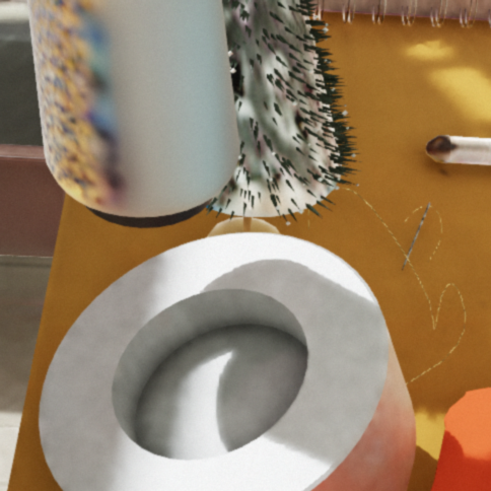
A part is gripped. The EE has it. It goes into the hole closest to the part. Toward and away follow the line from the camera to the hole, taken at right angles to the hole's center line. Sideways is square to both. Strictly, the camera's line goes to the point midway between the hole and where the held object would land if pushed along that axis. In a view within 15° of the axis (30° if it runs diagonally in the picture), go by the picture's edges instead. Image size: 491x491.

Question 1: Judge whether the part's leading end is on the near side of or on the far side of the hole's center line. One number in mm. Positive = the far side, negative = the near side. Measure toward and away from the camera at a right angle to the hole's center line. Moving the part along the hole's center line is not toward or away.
30
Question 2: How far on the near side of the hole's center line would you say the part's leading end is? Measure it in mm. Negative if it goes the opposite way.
-30
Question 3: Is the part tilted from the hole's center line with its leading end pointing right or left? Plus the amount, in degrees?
Left, 17°
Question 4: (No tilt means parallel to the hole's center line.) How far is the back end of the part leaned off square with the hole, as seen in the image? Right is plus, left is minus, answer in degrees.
17°
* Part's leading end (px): (147, 184)
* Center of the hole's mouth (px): (208, 370)
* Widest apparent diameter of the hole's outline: 206 px
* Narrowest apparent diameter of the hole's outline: 158 px
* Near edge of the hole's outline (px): (247, 444)
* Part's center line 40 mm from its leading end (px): (130, 30)
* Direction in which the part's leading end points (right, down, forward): [-0.03, 0.69, 0.72]
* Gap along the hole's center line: 32 mm
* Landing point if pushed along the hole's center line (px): (193, 271)
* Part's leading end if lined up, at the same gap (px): (160, 285)
